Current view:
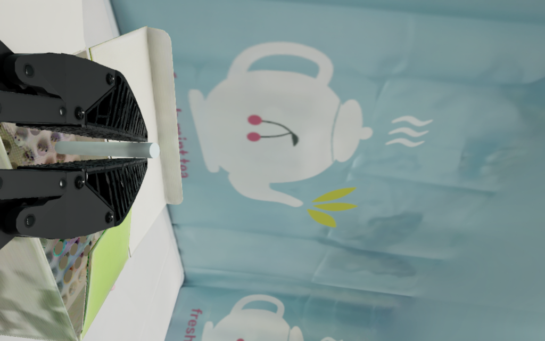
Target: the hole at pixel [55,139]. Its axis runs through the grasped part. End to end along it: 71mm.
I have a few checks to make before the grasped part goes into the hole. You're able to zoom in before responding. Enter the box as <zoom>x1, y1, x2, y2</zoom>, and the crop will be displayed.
<zoom>10, 90, 110, 190</zoom>
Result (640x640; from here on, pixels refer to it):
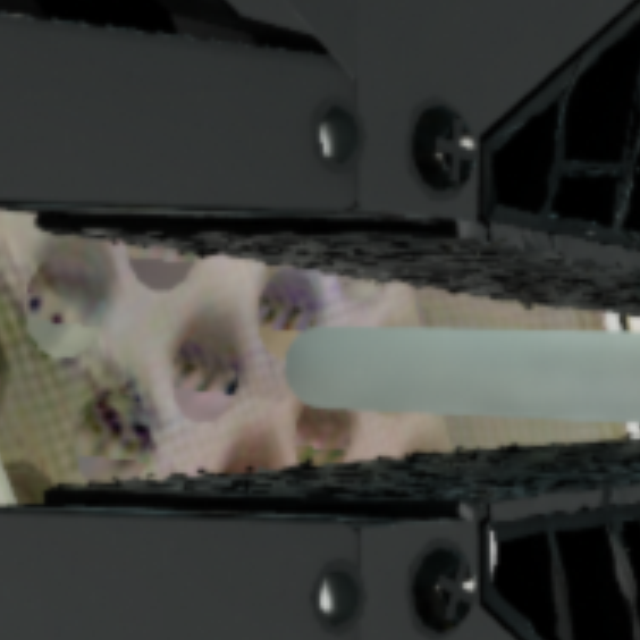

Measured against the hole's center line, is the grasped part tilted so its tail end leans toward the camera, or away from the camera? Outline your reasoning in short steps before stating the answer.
If it were straight, the grasped part would be seen about 57° from end-on
It's seen about 39° from end-on
Its tail end leans 57 - 39 = 18° toward the camera, so its leading end points away from the camera
Final answer: toward

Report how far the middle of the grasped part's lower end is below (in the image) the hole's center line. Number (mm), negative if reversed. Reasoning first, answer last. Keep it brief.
Leading end at (318, 367), hole at (287, 314)
Gap along the axis ≈ 3.7 mm
Pushed straight in, it lands at (281, 363)
Its miss has a component of 49.4 px down in the image
Scale that way ≈ 10.4 px/mm
Offset = 49.4 / 10.4 = 4.8 mm
Final answer: 4.8

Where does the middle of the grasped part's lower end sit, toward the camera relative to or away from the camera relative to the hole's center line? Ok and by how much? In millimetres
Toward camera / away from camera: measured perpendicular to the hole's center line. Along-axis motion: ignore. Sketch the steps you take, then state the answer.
Leading end at (318, 367), hole at (287, 314)
Gap along the axis ≈ 3.7 mm
Pushed straight in, it lands at (281, 363)
Its miss has a component of 1.5 px toward the camera
Scale that way ≈ 6.81 px/mm
Offset = 1.5 / 6.81 = 0.2 mm
Final answer: toward, 0.2 mm

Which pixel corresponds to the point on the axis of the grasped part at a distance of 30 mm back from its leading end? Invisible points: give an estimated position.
(559, 375)

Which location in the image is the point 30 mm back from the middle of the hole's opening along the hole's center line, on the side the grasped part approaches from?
(593, 347)

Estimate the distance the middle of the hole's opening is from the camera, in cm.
25.3 cm

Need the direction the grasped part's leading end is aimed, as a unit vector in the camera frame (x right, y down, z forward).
[-0.94, -0.05, 0.34]

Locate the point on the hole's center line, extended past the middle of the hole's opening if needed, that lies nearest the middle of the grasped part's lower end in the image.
(325, 318)

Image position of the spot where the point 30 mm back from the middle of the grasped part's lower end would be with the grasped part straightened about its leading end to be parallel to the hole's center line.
(625, 401)
